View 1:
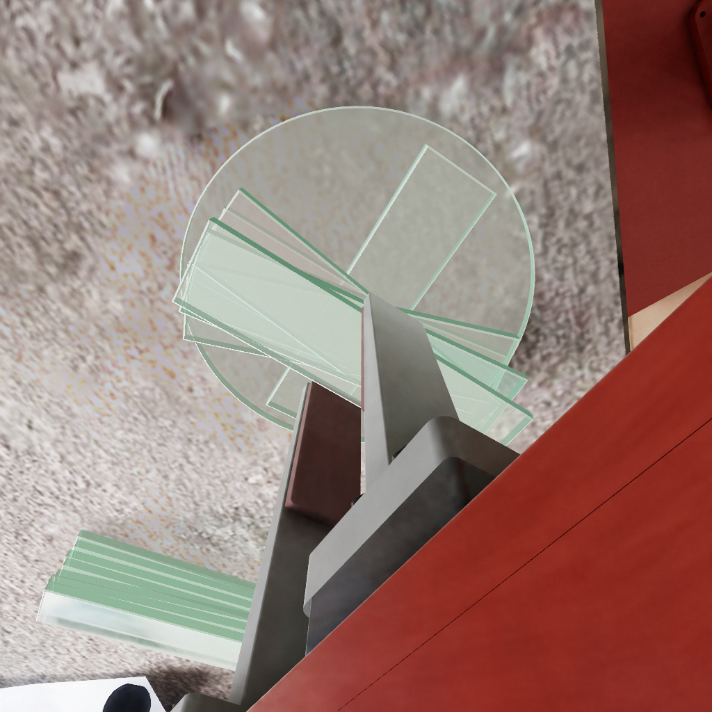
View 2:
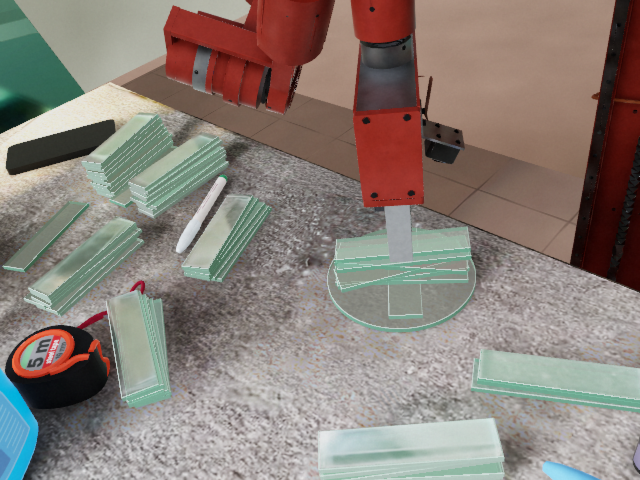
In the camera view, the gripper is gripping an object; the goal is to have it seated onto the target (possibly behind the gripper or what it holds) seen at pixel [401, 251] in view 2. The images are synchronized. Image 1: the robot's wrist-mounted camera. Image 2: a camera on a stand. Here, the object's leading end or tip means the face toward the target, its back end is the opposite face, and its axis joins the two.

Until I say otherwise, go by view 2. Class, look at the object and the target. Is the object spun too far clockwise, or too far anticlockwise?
clockwise
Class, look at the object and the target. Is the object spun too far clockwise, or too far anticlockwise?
clockwise
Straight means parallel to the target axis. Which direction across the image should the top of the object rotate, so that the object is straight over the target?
Right
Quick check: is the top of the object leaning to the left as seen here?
Yes.
